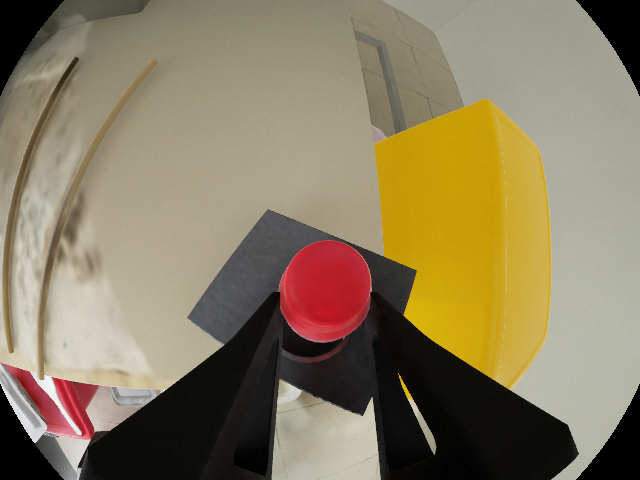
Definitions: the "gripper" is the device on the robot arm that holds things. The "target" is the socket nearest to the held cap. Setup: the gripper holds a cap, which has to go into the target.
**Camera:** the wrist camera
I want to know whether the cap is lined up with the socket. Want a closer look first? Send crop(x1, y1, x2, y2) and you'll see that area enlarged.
crop(200, 220, 410, 430)
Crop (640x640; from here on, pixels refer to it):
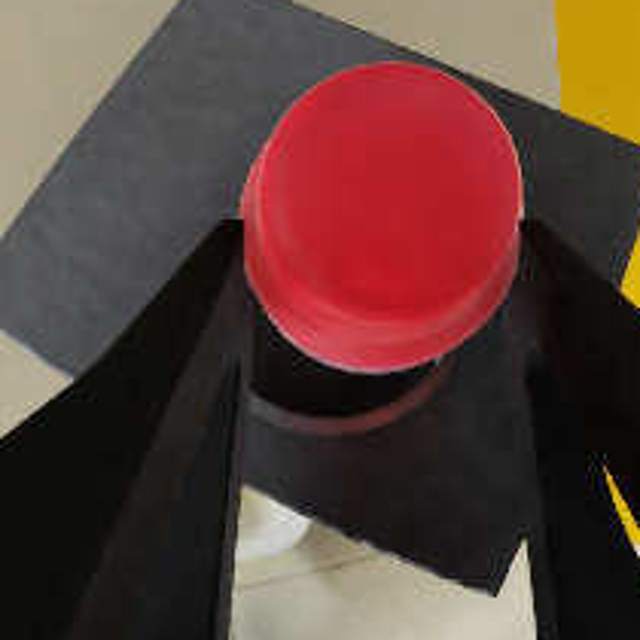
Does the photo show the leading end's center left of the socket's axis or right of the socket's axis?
Right
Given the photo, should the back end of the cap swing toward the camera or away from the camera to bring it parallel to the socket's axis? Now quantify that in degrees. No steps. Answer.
Away, 7.9°
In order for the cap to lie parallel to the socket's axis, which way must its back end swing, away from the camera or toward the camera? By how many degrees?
Away, 7.9°
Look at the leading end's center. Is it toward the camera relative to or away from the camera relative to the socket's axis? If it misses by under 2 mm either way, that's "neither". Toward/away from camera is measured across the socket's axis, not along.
Away
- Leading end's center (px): (375, 247)
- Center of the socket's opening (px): (332, 289)
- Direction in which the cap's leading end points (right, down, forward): [-0.03, 0.45, 0.89]
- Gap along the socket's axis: 3.8 mm
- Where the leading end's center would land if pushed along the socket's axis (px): (374, 256)
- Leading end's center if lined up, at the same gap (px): (332, 281)
